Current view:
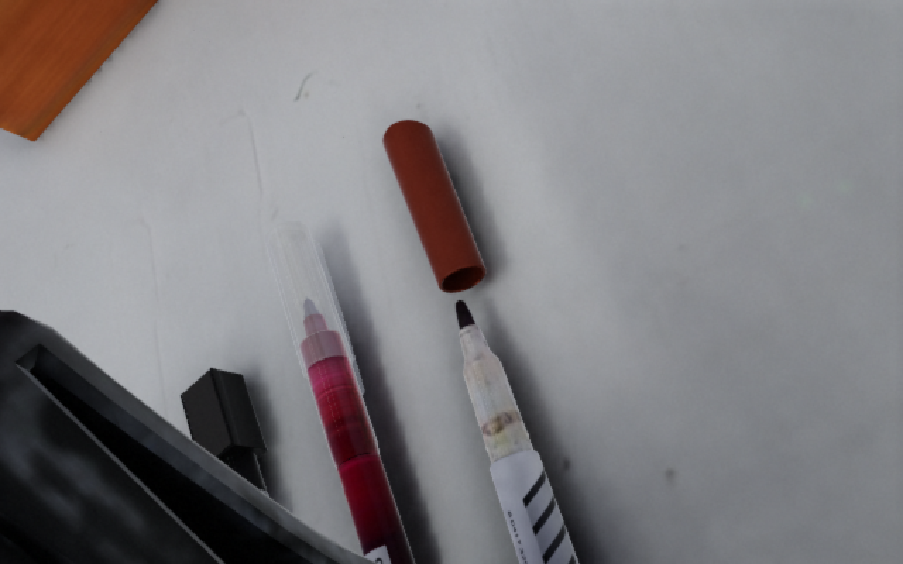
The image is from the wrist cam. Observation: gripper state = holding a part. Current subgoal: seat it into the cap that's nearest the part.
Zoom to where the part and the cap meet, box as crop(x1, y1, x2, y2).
crop(390, 240, 590, 440)
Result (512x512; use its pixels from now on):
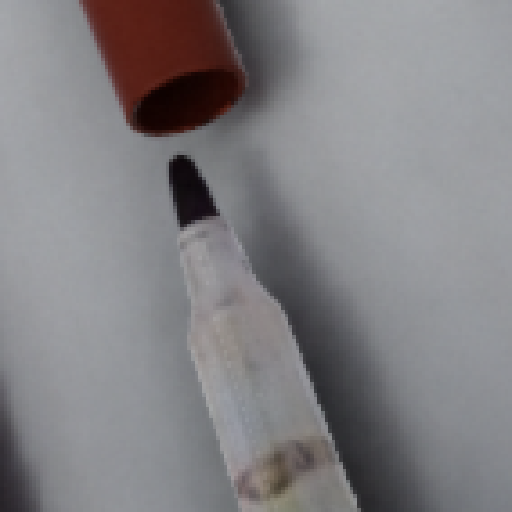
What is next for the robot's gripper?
Move the part 2.4 mm right and 1.6 mm towards the camera. Then slide it straight in.
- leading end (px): (177, 156)
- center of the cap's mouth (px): (187, 103)
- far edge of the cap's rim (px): (196, 125)
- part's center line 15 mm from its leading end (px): (231, 313)
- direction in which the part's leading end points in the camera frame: [-0.29, -0.84, 0.46]
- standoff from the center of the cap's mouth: 3.5 mm
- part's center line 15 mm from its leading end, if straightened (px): (237, 312)
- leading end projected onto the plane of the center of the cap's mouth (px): (164, 121)
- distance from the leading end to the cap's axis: 2.9 mm
